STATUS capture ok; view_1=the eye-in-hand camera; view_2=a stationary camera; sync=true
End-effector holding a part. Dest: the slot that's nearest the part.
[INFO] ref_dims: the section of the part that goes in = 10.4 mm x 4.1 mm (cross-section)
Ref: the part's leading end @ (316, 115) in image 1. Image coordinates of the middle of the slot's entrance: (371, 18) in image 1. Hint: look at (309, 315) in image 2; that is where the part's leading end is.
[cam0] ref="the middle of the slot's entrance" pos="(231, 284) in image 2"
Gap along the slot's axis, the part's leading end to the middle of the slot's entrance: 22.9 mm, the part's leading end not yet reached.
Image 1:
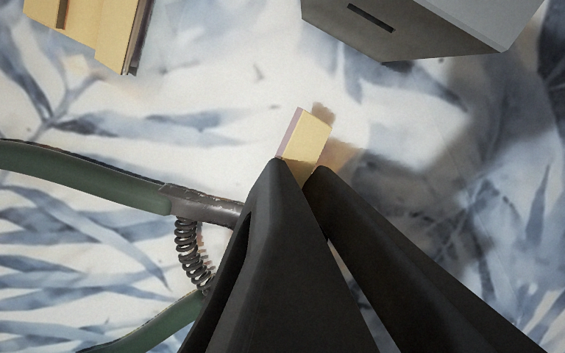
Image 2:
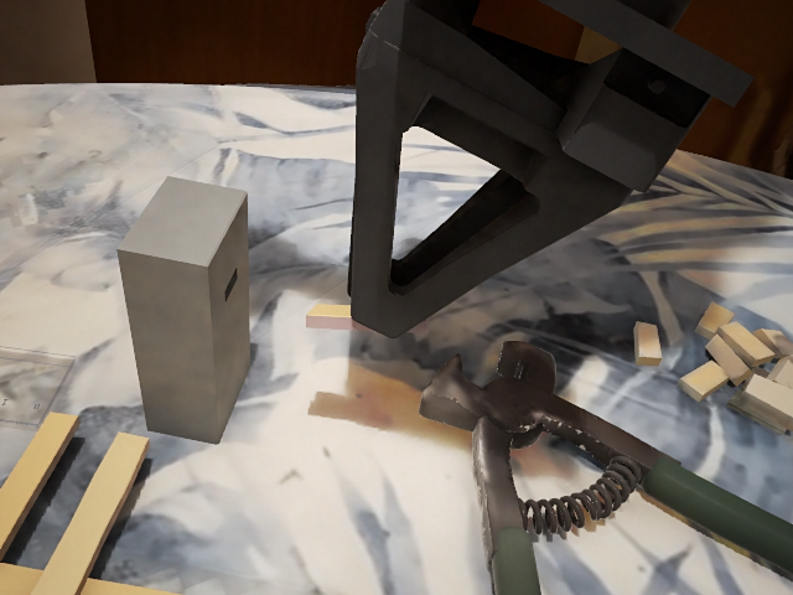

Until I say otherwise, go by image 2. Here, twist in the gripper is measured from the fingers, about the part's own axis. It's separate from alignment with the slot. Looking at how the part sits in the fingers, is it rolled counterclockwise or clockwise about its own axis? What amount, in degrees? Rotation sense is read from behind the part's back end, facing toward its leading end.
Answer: clockwise, 9 degrees

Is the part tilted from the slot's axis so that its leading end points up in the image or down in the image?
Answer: down

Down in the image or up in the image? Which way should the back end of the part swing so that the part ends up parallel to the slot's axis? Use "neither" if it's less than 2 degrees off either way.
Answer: down

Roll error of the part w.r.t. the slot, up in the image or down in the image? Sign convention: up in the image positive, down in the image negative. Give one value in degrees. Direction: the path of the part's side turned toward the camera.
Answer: 24

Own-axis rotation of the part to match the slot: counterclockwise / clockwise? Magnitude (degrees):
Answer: counterclockwise, 24 degrees

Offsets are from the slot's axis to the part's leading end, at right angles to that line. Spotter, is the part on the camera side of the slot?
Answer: No

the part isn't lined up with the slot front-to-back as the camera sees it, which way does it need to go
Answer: forward, toward the camera

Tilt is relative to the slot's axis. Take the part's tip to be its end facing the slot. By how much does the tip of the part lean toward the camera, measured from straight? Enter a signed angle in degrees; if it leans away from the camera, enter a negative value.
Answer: -4°
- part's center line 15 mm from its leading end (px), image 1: (292, 168)
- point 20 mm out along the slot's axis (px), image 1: (322, 107)
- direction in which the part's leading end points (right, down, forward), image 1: [0.41, -0.89, -0.20]
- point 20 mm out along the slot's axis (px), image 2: (300, 298)
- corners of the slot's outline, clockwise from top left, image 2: (237, 266), (237, 278), (225, 303), (224, 291)
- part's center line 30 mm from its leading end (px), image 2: (413, 320)
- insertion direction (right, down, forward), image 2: [-0.98, -0.19, 0.03]
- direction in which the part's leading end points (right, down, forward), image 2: [-0.99, -0.04, 0.10]
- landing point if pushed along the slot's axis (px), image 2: (232, 300)
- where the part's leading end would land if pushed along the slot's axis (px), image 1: (366, 24)

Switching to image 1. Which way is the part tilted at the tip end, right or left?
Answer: Left

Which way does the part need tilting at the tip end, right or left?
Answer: Right
